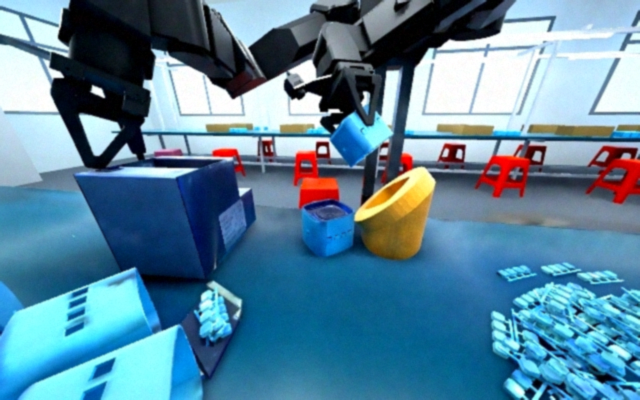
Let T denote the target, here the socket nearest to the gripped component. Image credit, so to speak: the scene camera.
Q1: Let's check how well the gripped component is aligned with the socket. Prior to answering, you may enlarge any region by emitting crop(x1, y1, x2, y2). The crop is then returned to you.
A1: crop(310, 110, 450, 250)
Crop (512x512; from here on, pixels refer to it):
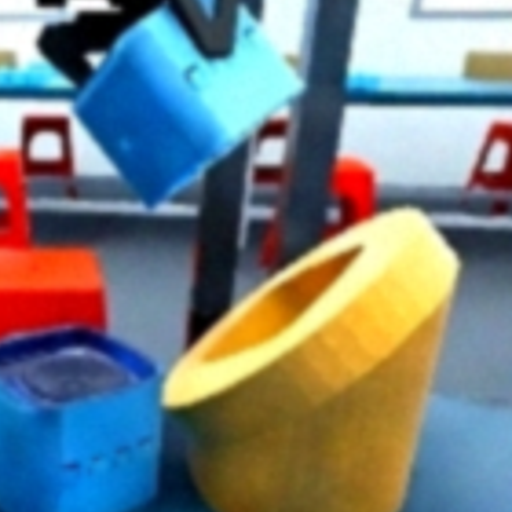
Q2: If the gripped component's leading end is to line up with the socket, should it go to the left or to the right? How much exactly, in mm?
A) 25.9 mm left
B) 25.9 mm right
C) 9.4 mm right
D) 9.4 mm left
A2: A
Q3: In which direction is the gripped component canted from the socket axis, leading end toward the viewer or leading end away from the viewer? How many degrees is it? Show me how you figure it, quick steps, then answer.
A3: If it were straight, the gripped component would be seen about 90° from end-on
It's seen about 91° from end-on
Its back end leans 91 - 90 = 1° away from the viewer, so its leading end points toward the viewer
Final answer: Toward, 1 deg
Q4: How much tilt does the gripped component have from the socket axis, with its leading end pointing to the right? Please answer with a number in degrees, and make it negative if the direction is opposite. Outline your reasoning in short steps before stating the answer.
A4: Leading end at [224, 153]
50 mm back along its center line: [160, 70]
If it were straight, that would be at [157, 72]
The difference has a component of 3.6 px to the right
At about 2.24 px/mm, that's 3.6 / 2.24 = 1.6 mm
Its back end leans asin(1.6 / 50) = 2° that way, so its leading end points to the left
Final answer: -2
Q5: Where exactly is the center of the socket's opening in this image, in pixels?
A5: [277, 307]
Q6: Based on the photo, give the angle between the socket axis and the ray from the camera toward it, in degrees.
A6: 78 deg
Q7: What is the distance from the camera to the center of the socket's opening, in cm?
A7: 35.9 cm
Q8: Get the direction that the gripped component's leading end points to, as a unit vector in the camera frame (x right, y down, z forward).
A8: [0.61, 0.79, 0.01]
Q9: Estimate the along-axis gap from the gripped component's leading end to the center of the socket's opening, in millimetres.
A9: 72.7 mm
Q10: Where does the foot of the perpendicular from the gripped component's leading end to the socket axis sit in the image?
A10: [180, 190]
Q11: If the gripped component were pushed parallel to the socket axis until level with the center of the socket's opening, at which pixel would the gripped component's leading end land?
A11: [320, 270]
